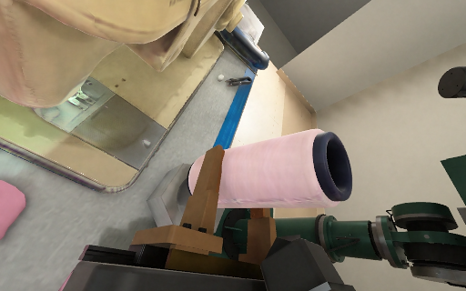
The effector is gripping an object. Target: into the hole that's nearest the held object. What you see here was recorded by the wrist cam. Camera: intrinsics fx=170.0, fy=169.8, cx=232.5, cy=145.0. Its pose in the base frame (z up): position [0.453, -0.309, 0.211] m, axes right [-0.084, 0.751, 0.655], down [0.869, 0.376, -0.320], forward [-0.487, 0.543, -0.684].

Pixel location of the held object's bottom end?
(209, 180)
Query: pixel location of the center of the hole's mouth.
(199, 197)
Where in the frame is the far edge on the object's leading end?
(228, 175)
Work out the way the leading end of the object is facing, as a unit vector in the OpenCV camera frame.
[-0.63, 0.21, 0.74]
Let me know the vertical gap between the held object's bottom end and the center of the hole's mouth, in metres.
0.0294 m
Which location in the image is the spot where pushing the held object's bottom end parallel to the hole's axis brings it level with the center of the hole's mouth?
(194, 185)
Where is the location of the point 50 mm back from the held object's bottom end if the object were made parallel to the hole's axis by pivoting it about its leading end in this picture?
(245, 168)
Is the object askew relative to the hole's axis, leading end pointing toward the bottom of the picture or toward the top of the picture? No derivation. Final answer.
Up
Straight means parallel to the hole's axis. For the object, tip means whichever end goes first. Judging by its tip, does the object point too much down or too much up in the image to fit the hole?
up
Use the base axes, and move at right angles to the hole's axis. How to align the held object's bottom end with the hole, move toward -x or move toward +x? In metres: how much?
+x, 0.0116 m
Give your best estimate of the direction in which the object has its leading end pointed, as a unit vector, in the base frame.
[-0.12, 0.01, -0.99]
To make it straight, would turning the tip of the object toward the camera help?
Yes
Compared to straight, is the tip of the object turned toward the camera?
No
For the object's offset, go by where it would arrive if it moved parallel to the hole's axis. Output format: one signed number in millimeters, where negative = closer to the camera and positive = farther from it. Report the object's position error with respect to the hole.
-3.3
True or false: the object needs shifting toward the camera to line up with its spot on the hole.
False
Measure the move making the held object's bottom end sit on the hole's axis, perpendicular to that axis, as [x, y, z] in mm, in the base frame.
[11.6, 9.3, 0.0]
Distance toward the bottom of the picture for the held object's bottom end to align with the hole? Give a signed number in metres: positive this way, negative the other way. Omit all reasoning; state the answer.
0.0144
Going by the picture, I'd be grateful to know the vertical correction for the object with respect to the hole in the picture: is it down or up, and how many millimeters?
Down, 14.4 mm
